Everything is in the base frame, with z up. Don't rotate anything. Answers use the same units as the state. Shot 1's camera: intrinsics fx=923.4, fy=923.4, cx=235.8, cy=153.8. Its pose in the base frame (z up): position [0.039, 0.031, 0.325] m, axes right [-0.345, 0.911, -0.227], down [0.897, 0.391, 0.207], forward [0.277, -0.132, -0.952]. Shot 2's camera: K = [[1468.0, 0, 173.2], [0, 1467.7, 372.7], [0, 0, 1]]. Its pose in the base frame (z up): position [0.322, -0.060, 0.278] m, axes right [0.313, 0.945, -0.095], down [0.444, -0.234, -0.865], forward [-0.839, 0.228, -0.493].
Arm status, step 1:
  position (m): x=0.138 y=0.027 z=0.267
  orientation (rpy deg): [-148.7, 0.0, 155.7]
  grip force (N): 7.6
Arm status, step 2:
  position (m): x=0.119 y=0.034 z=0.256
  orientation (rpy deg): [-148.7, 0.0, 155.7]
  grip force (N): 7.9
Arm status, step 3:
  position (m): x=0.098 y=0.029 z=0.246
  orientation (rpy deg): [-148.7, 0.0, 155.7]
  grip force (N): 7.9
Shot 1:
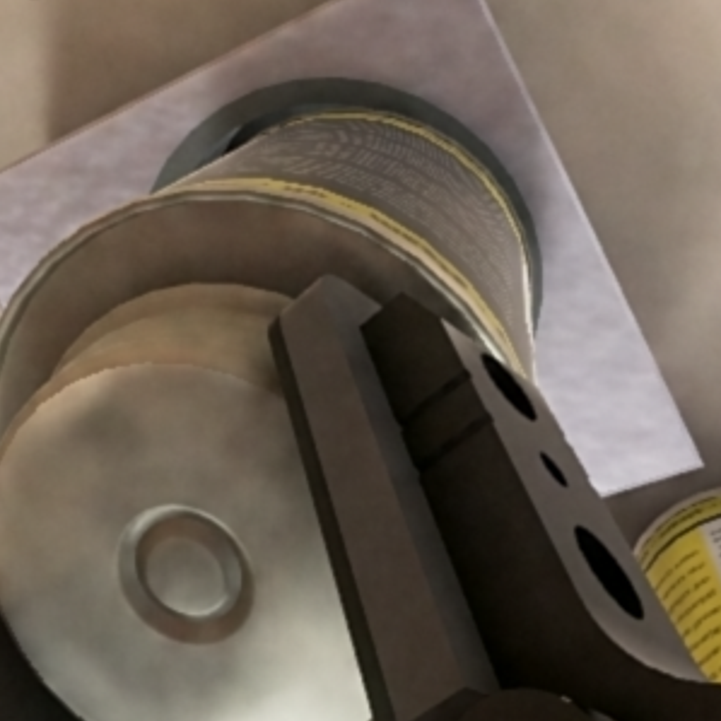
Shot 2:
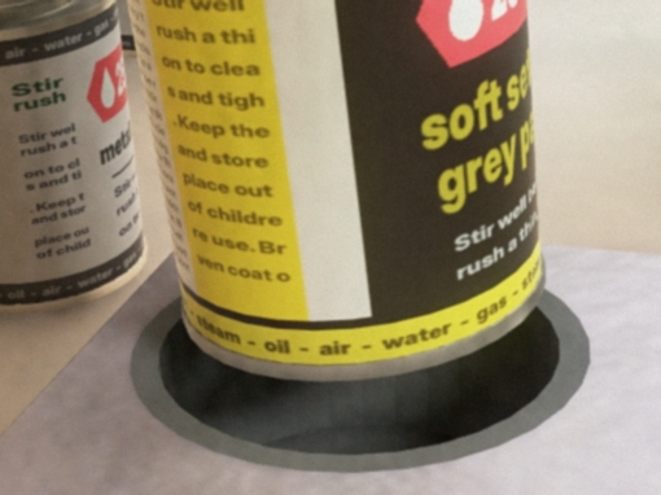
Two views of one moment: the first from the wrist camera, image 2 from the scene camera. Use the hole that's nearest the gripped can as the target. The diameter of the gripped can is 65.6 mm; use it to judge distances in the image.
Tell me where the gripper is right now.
x=0.098 y=0.029 z=0.246
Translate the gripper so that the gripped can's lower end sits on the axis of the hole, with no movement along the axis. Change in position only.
x=0.005 y=-0.004 z=0.000
